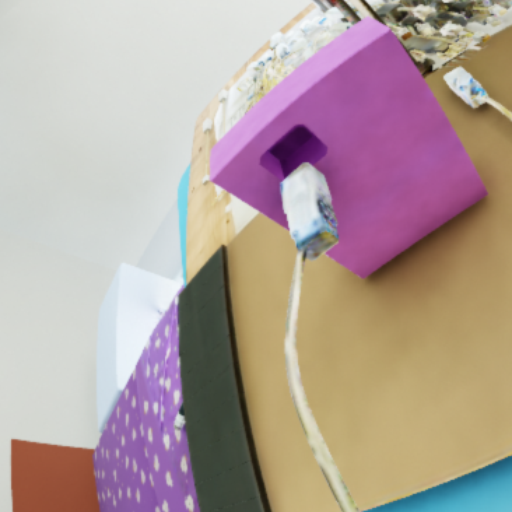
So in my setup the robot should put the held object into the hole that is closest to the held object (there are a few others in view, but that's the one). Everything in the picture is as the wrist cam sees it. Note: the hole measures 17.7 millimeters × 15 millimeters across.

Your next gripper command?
Shift the held object 0.0057 m to the near side. Then guide it straight in.
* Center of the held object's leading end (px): (301, 179)
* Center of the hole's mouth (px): (293, 155)
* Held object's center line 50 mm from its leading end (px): (341, 309)
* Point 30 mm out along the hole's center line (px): (313, 215)
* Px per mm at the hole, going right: 3.4
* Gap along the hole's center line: 0.0058 m
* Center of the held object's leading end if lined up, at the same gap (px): (296, 164)
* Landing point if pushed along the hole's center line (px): (298, 169)
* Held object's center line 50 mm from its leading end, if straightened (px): (346, 311)
